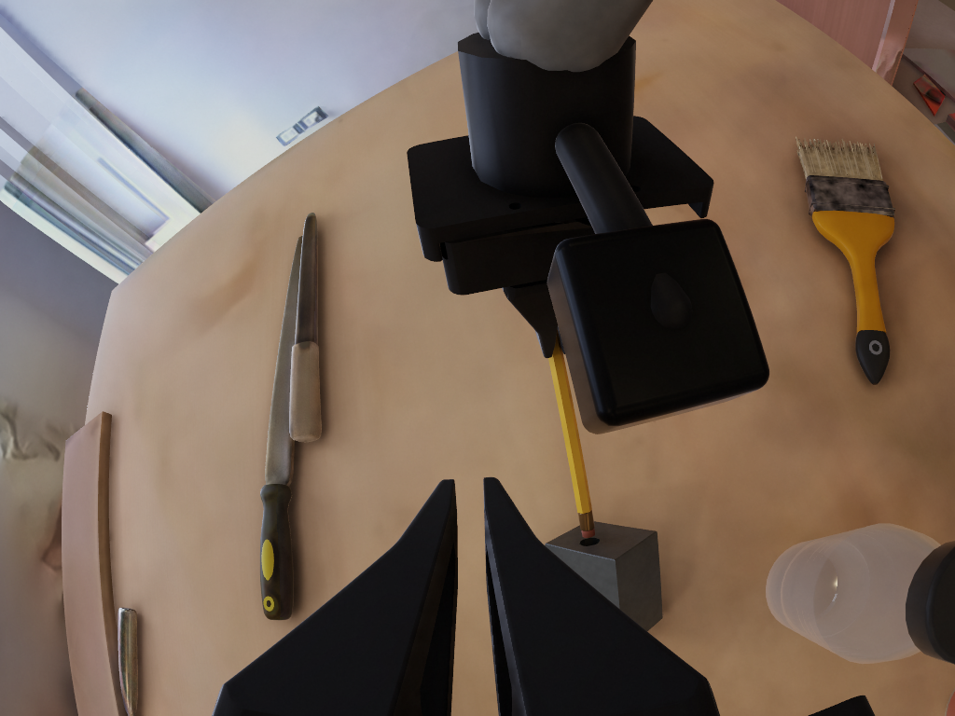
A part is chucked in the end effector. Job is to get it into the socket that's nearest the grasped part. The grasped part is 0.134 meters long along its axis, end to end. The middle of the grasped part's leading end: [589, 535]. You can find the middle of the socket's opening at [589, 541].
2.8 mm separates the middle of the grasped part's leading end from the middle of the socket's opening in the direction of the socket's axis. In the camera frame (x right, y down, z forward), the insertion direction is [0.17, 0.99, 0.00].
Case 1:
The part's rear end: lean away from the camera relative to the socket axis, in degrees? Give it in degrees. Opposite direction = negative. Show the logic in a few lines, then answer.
If it were straight, the part would be seen about 67° from end-on
It's seen about 68° from end-on
Its rear end leans 68 - 67 = 1° away from the camera, so its leading end points toward the camera
=> +1
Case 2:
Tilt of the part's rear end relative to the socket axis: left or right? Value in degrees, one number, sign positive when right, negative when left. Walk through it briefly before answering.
Leading end at [589, 535]
50 mm back along its center line: [573, 444]
If it were straight, that would be at [576, 443]
The difference has a component of 3.5 px left
At about 1.99 px/mm, that's 3.5 / 1.99 = 1.8 mm
Its rear end leans asin(1.8 / 50) = 2° that way, so its leading end points right
=> -2
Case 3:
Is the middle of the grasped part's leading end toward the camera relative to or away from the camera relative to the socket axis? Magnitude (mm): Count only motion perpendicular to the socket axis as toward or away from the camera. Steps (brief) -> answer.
Leading end at [589, 535], socket at [589, 541]
Gap along the axis ≈ 2.8 mm
Pushed straight in, it lands at [589, 540]
Its miss has a component of 1.5 px away from the camera
Scale that way ≈ 0.74 px/mm
Offset = 1.5 / 0.74 = 2.0 mm
=> 2.0 mm away
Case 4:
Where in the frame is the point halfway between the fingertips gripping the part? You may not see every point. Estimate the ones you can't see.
[554, 347]
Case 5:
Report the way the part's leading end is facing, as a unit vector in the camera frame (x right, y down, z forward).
[0.20, 0.98, -0.01]
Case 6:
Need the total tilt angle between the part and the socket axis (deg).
2
